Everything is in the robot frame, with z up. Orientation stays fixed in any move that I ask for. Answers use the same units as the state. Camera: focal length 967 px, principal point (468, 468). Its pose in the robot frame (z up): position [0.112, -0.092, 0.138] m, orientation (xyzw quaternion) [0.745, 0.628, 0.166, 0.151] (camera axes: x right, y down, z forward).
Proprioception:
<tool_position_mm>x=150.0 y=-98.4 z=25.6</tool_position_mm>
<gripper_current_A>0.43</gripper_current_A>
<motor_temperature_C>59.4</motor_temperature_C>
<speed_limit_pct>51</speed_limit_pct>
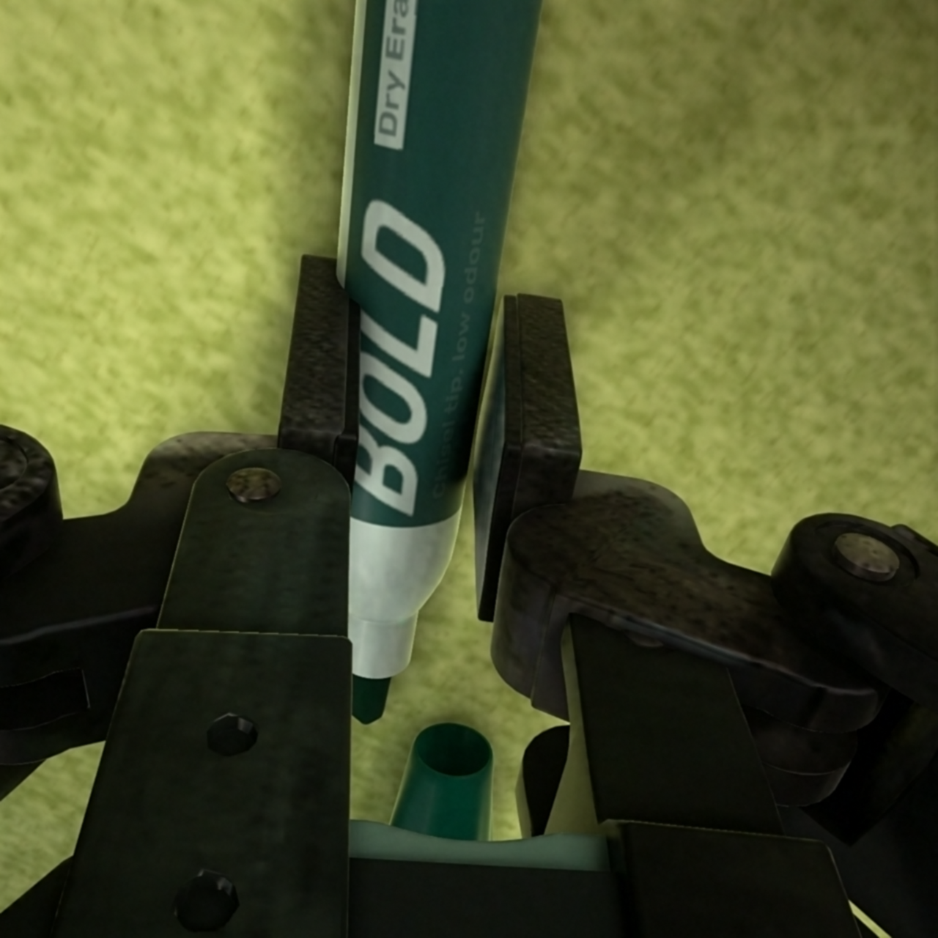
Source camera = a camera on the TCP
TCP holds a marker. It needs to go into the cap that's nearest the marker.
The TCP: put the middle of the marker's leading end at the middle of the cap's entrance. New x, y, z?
x=161.6 y=-87.6 z=21.2
